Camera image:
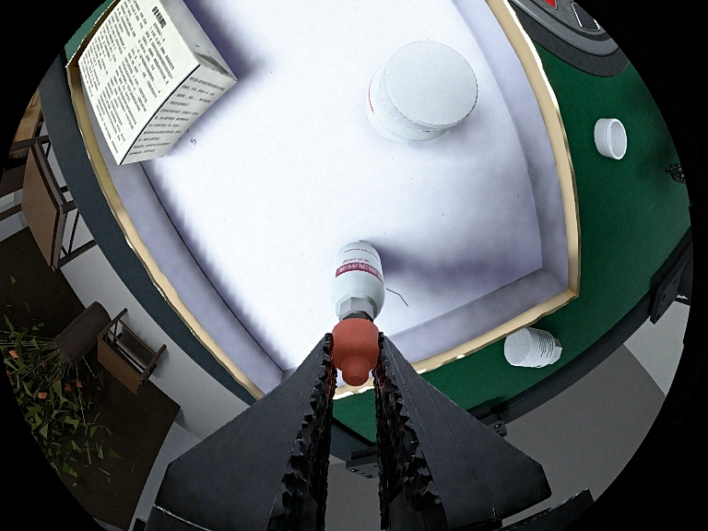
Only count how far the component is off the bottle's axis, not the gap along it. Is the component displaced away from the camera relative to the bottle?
Yes

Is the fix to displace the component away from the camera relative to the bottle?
No

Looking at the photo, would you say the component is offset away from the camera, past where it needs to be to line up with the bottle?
Yes

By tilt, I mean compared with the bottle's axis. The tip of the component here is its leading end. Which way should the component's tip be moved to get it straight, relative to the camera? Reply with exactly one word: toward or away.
away

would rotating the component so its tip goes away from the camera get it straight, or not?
yes
